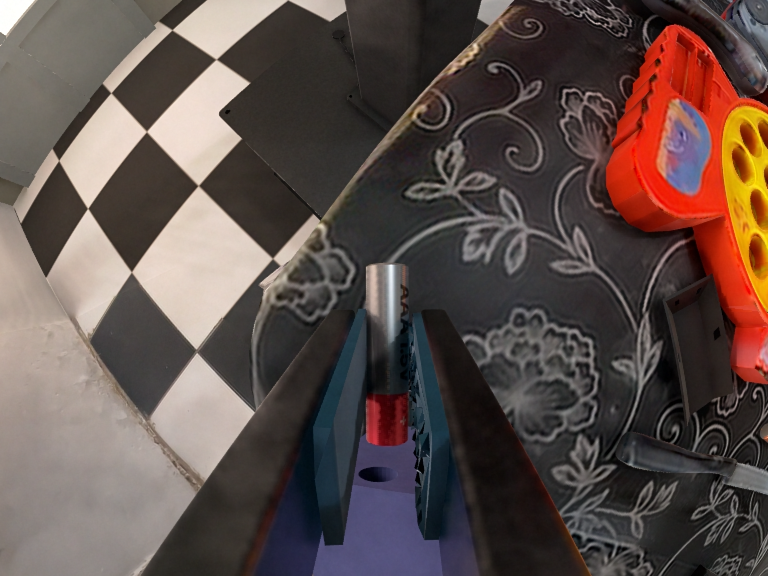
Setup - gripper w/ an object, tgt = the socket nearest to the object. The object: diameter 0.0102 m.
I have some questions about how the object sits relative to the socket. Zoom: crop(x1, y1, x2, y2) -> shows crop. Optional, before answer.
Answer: crop(230, 300, 490, 560)
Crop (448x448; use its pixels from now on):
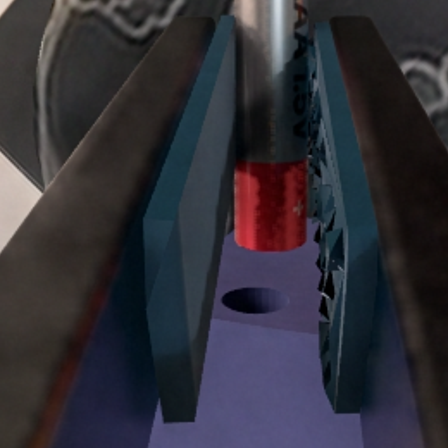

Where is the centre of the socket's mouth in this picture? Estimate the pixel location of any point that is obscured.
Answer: (255, 299)

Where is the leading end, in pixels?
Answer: (270, 248)

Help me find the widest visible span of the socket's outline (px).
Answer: 68

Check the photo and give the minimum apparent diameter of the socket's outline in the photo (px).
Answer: 27

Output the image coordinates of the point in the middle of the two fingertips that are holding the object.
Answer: (272, 82)

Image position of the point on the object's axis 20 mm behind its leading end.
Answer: (271, 113)

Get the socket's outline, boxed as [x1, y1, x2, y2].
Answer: [221, 287, 289, 313]

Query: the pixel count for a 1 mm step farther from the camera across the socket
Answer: 2.4

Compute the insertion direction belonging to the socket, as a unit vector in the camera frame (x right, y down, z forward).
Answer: [-0.01, 1.00, -0.08]

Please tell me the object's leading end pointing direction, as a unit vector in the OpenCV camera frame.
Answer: [0.00, 1.00, -0.07]

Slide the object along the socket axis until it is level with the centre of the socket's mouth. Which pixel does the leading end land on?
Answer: (269, 323)

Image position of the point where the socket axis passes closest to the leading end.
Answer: (255, 229)

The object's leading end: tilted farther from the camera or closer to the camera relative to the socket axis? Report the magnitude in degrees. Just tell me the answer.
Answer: 0°

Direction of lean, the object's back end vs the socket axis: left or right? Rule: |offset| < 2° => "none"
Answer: none

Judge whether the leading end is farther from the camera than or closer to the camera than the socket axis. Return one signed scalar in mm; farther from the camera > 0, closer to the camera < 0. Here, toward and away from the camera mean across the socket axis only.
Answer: -9.0

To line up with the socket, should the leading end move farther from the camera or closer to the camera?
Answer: Farther
